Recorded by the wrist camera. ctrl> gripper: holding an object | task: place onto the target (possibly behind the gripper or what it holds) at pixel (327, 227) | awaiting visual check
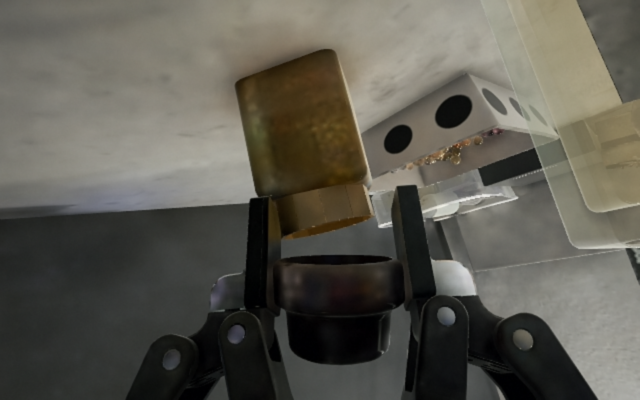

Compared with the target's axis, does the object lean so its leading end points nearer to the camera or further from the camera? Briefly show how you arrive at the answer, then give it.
If it were straight, the object would be seen about 90° from end-on
It's seen about 95° from end-on
Its rear end leans 95 - 90 = 5° further from the camera, so its leading end points nearer to the camera
=> Nearer
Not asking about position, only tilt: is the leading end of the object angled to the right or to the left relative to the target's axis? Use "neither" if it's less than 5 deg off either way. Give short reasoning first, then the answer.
Leading end at (336,258)
30 mm back along its center line: (338,345)
If it were straight, that would be at (358,345)
The difference has a component of 20.1 px to the left
At about 2.91 px/mm, that's 20.1 / 2.91 = 6.9 mm
Its rear end leans asin(6.9 / 30) = 13° that way, so its leading end points to the right
=> Right
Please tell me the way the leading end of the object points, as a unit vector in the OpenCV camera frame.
[-0.01, -1.00, 0.08]
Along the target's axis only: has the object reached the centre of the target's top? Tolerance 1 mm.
No
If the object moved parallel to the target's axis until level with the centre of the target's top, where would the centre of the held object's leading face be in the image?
(328,223)
